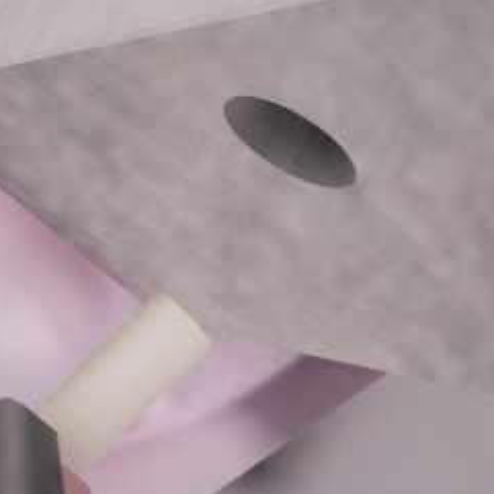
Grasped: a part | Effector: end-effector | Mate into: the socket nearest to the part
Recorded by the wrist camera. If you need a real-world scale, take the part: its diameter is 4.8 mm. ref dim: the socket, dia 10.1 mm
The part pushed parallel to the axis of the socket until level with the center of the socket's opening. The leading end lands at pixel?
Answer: (314, 120)
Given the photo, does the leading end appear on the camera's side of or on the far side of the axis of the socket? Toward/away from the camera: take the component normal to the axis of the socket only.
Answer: Camera's side
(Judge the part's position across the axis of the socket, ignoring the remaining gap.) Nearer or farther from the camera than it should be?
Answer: nearer
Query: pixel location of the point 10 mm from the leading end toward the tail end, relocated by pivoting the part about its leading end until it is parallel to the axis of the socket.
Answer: (97, 453)
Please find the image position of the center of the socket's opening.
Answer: (288, 143)
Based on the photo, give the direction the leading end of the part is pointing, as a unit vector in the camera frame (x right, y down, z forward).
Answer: [0.72, -0.69, -0.02]
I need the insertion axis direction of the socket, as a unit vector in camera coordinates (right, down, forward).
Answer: [0.55, -0.83, 0.09]
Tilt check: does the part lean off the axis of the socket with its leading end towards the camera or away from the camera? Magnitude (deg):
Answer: 4.9° towards
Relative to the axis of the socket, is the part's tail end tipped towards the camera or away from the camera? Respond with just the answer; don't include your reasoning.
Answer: Away
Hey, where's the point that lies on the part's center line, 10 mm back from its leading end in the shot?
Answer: (68, 430)
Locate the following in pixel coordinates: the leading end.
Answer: (185, 319)
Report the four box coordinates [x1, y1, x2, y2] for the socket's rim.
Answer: [223, 95, 355, 187]
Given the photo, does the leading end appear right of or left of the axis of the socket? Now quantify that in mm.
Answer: 0.6 mm right
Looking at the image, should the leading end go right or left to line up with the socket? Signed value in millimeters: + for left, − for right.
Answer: 0.6
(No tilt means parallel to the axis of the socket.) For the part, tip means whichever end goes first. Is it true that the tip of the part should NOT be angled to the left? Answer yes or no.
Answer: no
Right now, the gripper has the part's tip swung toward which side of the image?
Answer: Right
